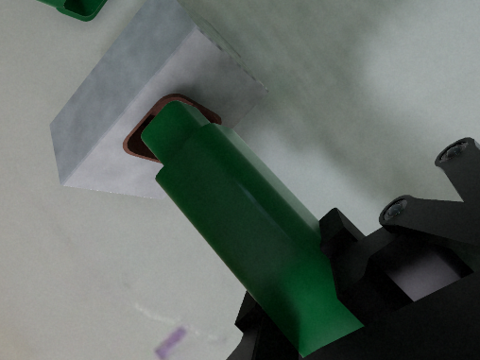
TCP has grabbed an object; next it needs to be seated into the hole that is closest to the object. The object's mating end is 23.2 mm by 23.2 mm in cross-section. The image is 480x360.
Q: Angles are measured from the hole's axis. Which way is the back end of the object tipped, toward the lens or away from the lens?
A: Away from the lens

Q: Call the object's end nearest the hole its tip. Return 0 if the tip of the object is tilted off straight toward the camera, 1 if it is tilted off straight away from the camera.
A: 0

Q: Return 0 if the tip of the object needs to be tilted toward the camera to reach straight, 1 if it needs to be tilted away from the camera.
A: 1

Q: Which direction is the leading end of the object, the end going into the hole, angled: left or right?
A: left

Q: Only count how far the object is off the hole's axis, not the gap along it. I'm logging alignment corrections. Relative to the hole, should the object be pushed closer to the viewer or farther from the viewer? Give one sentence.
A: It should be pushed farther from the viewer.

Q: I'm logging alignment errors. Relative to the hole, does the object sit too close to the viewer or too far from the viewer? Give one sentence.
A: It sits too close to the viewer.

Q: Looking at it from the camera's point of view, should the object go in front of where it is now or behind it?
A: behind

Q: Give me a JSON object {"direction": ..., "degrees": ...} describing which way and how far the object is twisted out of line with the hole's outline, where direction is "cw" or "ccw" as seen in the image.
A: {"direction": "cw", "degrees": 3}

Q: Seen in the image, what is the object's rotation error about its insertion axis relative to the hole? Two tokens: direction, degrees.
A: clockwise 3
